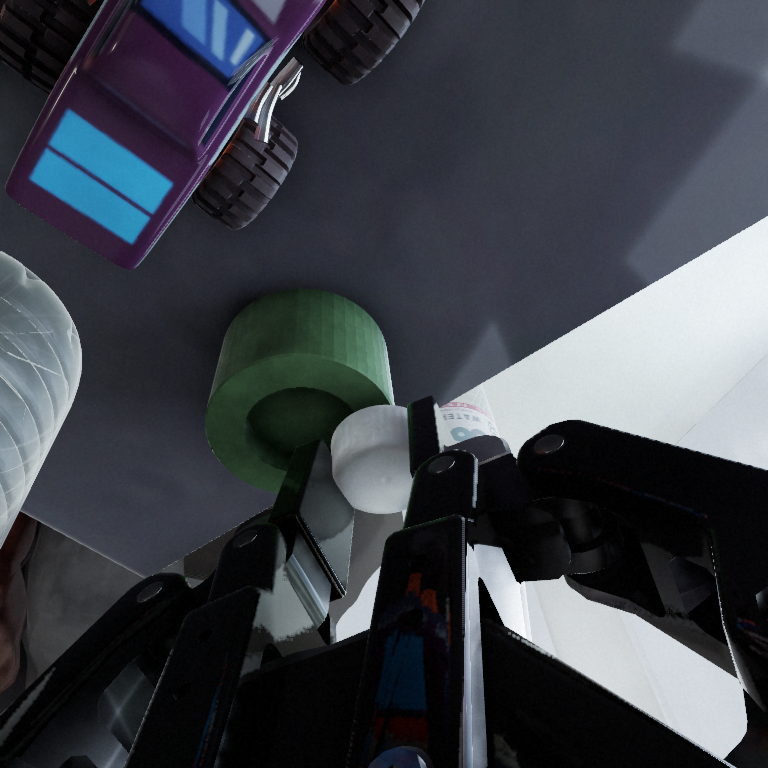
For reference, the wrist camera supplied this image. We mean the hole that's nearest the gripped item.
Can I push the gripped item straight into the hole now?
No. Move the gripped item 20.9 mm to the left and 3.5 mm toward the viewer. Then push it straight in.
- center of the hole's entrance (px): (302, 432)
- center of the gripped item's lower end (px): (382, 444)
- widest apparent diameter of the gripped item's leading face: 103 px
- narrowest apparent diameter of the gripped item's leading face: 75 px
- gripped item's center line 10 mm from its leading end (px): (385, 472)
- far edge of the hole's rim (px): (305, 472)
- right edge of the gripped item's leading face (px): (434, 442)
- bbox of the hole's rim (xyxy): [244, 387, 359, 472]
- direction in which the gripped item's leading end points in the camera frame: [-0.08, -0.61, 0.79]
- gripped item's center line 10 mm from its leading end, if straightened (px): (385, 472)
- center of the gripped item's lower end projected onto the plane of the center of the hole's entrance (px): (382, 439)
